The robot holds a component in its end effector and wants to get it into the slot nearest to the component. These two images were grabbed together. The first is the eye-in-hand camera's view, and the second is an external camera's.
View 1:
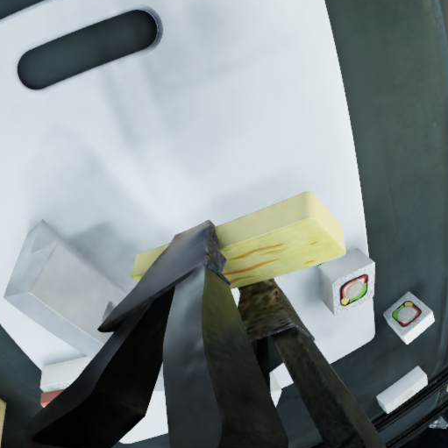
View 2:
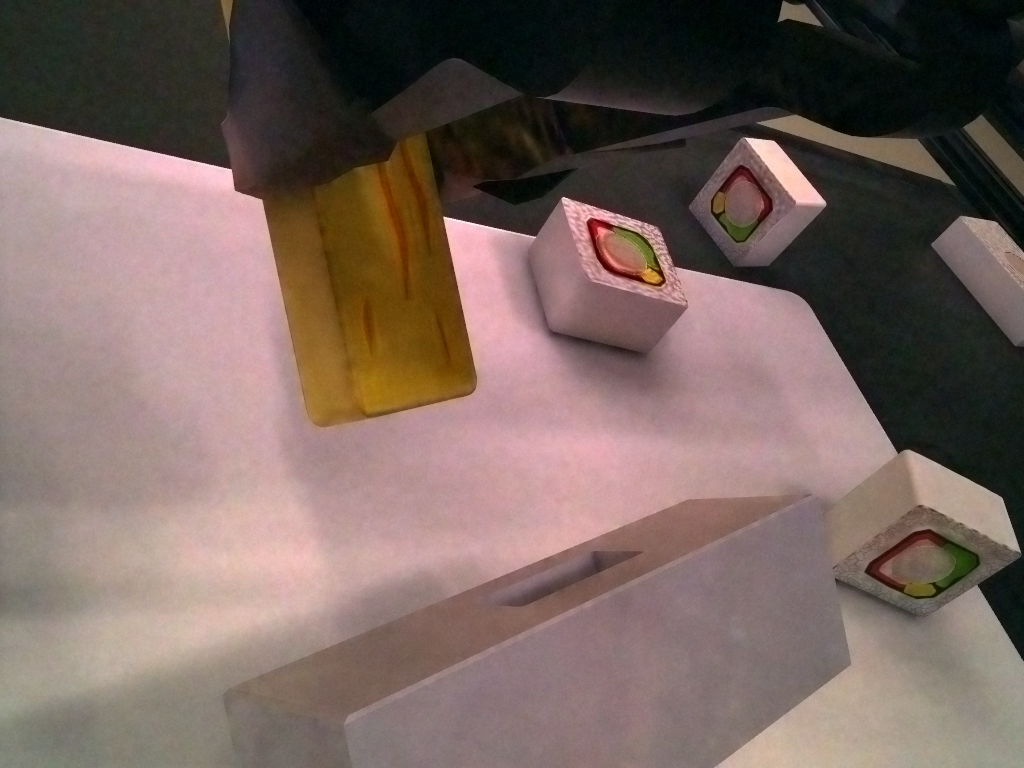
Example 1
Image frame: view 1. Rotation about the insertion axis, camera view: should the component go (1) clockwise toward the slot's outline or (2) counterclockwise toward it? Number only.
1
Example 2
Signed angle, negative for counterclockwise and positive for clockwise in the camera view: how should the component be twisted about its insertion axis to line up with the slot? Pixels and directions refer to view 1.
10°
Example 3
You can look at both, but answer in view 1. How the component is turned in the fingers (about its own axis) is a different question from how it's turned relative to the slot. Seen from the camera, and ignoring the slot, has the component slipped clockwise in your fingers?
No
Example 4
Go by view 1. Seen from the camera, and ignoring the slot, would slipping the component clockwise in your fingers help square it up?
Yes
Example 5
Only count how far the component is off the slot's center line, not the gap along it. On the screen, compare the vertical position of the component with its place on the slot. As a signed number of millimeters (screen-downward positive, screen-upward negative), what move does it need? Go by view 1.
+17.6 mm
